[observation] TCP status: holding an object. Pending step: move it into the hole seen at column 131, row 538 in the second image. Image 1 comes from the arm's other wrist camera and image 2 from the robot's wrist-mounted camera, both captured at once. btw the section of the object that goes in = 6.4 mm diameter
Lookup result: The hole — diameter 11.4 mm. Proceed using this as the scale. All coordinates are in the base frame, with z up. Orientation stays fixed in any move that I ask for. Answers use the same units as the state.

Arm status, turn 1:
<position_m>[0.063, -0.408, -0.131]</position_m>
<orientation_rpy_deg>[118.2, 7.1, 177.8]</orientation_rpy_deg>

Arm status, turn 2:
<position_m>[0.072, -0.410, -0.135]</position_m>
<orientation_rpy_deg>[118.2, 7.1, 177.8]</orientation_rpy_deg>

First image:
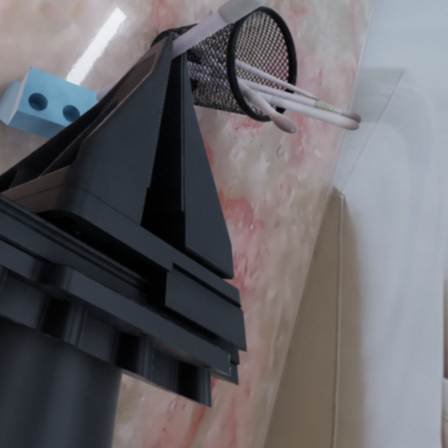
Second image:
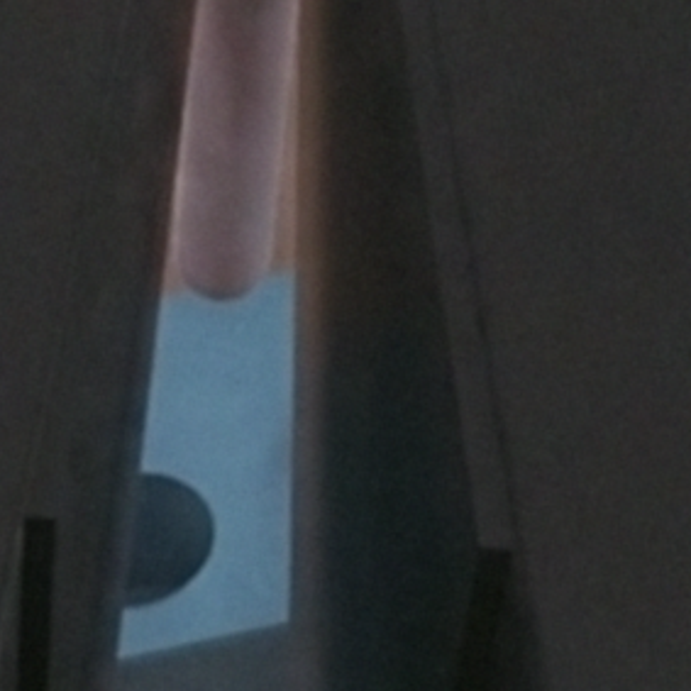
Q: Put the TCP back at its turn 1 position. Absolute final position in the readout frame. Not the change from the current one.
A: [0.063, -0.408, -0.131]
